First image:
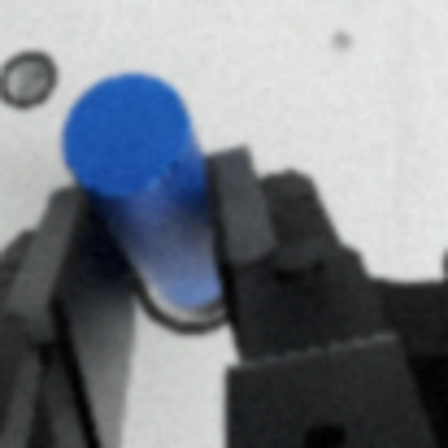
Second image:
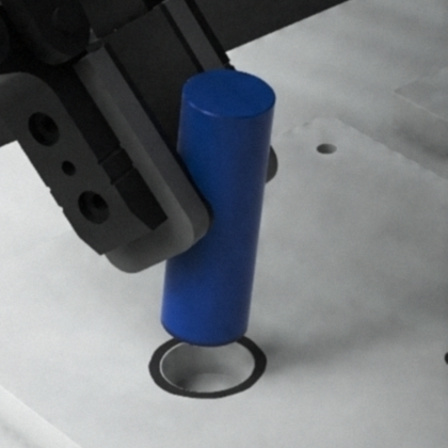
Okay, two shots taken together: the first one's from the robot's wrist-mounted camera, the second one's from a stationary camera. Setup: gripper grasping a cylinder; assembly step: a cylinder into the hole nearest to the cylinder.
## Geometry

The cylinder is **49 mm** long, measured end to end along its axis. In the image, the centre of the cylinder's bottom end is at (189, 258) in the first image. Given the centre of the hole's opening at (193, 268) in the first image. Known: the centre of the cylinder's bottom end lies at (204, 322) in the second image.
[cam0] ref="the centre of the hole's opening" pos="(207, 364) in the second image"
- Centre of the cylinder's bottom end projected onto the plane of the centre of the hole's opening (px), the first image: (195, 269)
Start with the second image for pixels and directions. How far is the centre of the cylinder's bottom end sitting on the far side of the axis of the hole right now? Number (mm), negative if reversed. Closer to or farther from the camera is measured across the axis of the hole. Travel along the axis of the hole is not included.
0
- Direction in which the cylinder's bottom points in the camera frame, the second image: [-0.05, 0.82, 0.57]
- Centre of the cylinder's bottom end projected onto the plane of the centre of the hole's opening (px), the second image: (205, 364)
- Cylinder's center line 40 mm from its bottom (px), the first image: (140, 160)
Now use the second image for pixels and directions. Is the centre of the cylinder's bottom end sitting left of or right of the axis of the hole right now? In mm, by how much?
0 mm
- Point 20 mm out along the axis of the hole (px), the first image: (181, 243)
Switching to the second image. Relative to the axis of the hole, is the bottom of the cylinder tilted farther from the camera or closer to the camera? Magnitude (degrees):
Farther, 2°
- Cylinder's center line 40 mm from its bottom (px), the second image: (224, 137)
